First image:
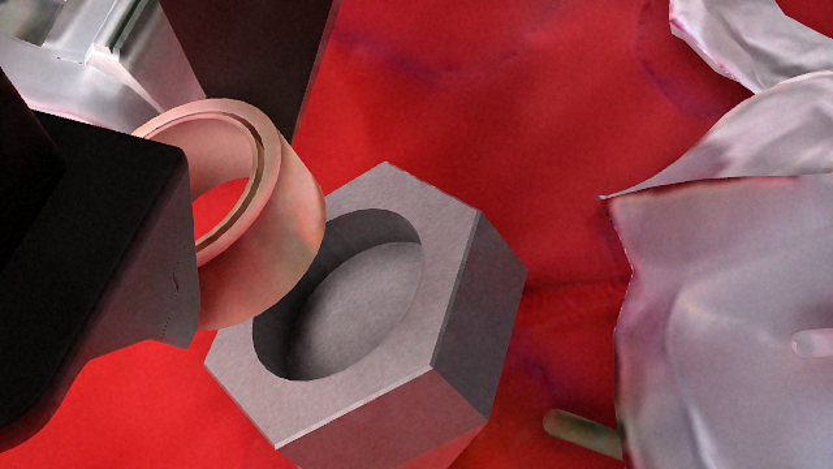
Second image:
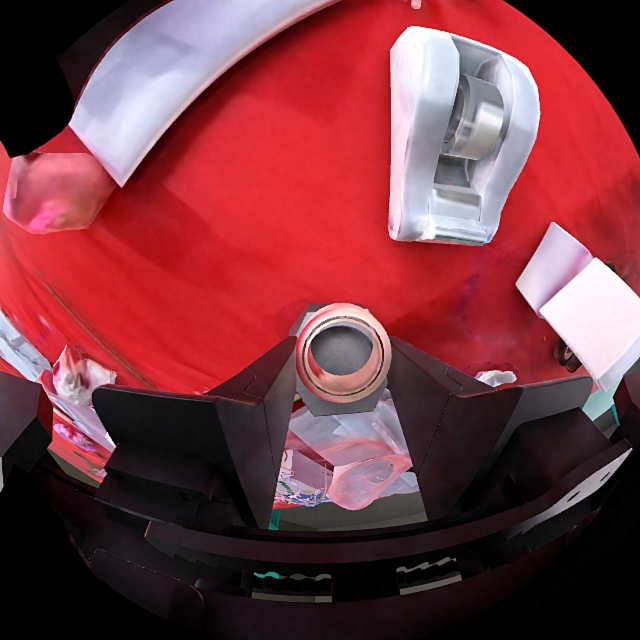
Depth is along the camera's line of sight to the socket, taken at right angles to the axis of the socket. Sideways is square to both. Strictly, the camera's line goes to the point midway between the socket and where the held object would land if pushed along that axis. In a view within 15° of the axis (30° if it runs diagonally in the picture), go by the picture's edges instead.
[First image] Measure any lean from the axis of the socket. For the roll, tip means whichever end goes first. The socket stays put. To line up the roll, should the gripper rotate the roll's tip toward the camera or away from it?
Rotate the tip 13° toward the camera.
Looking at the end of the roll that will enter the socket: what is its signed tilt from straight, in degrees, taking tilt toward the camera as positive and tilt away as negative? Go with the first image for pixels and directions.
-13°
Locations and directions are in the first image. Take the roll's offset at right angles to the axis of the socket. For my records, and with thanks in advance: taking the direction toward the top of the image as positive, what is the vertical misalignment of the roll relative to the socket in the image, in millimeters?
-5.8 mm
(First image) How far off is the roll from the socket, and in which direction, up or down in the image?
5.8 mm down
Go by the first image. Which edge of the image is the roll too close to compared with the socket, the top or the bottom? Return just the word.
bottom
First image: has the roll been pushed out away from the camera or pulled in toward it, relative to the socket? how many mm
pushed out away from the camera, 7.5 mm
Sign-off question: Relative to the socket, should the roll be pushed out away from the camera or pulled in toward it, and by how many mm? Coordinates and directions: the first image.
In toward the camera, 7.5 mm
